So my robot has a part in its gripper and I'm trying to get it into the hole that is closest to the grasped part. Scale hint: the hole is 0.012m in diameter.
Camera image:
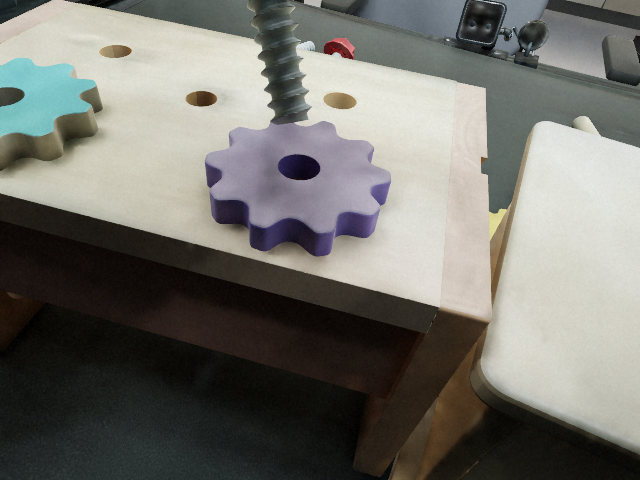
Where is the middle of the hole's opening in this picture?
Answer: (299, 166)

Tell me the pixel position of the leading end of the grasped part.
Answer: (290, 123)

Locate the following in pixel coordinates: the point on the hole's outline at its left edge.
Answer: (277, 164)

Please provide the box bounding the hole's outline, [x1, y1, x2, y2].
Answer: [278, 154, 320, 179]

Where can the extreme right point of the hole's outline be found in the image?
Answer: (320, 168)

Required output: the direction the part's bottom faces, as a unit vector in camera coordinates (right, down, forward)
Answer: [0.17, 0.94, 0.29]

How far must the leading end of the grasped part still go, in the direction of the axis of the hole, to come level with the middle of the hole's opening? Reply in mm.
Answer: 12.3 mm

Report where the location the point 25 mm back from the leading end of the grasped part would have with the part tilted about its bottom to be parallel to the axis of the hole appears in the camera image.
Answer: (296, 26)

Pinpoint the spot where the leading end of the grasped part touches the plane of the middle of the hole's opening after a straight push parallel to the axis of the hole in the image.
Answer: (288, 160)

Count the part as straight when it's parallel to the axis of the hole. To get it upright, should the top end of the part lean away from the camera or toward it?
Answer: toward

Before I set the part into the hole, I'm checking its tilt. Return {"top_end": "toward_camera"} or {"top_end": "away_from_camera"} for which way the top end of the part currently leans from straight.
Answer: {"top_end": "away_from_camera"}

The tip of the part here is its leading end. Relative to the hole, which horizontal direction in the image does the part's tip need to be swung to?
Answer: Left

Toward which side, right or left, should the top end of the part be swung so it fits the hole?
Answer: right

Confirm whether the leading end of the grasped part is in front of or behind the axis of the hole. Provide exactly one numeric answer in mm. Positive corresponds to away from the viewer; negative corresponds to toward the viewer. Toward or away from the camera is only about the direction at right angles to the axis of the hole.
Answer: +2.4

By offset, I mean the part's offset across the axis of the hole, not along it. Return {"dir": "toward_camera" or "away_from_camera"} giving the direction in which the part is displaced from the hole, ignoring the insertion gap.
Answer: {"dir": "away_from_camera"}
